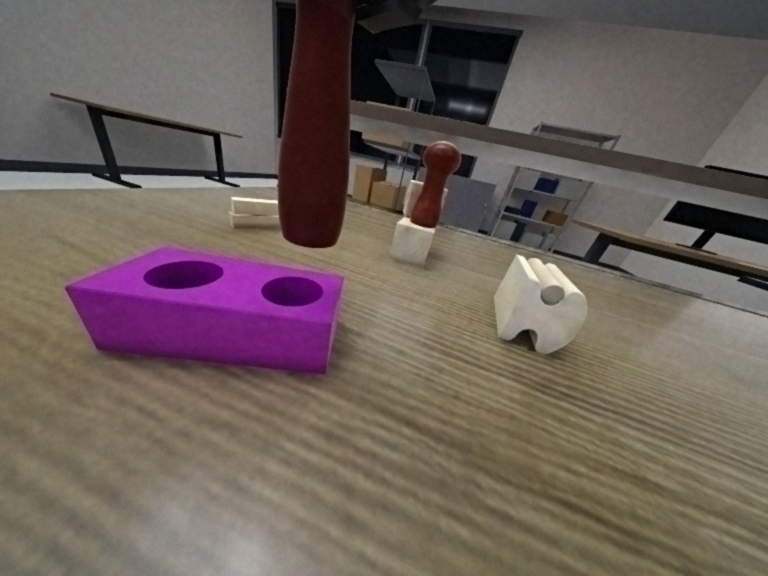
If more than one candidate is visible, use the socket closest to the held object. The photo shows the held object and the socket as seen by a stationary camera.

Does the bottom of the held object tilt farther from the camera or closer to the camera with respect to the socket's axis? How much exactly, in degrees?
Farther, 1°
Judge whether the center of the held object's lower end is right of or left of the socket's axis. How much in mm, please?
Right, 4.6 mm
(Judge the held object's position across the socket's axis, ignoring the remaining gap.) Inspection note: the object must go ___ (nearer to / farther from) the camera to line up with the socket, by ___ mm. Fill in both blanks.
Nearer to, 1.8 mm
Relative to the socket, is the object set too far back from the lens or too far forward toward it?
Too far back from the lens, 1.8 mm.
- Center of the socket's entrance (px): x=293, y=289
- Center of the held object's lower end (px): x=310, y=239
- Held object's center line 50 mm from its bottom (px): x=326, y=12
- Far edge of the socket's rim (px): x=294, y=276
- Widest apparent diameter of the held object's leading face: 56 px
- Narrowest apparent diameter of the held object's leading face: 18 px
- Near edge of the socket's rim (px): x=292, y=306
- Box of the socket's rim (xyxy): [261, 276, 323, 306]
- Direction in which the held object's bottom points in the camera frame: [-0.22, 0.85, 0.48]
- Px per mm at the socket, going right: 3.2
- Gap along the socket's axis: 17.9 mm
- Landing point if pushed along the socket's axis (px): x=308, y=287
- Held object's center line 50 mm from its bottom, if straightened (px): x=323, y=13
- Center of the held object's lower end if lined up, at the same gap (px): x=294, y=239
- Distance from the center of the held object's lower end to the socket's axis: 5.0 mm
